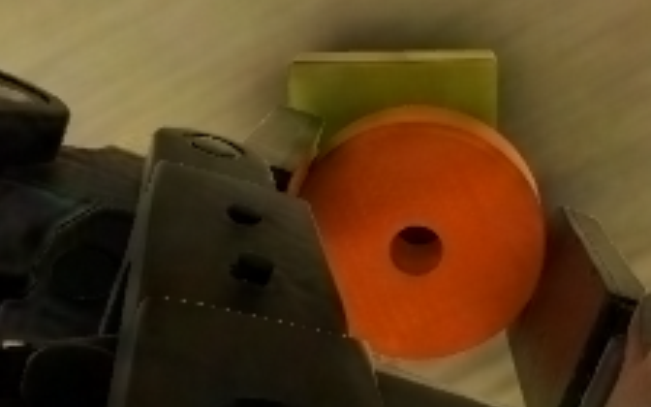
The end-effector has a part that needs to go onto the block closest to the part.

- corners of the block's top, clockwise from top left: (284, 61), (498, 58), (499, 251), (296, 255)
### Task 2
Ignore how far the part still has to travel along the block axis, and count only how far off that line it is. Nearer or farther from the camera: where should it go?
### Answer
nearer
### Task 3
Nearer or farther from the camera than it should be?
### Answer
farther
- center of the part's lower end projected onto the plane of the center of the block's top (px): (420, 212)
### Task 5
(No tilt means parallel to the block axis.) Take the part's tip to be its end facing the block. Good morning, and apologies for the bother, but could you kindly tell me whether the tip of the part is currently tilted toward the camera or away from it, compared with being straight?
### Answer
Toward
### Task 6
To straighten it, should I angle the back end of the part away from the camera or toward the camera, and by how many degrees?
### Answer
Toward the camera, 5 degrees
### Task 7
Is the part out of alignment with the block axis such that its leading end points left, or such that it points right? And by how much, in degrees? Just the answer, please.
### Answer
left, 1°
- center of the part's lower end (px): (419, 220)
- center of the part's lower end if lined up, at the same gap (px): (393, 165)
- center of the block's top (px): (395, 159)
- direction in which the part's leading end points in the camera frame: [-0.03, -0.33, 0.94]
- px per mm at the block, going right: 6.6
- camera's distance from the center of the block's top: 14.1 cm
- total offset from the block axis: 0.0093 m
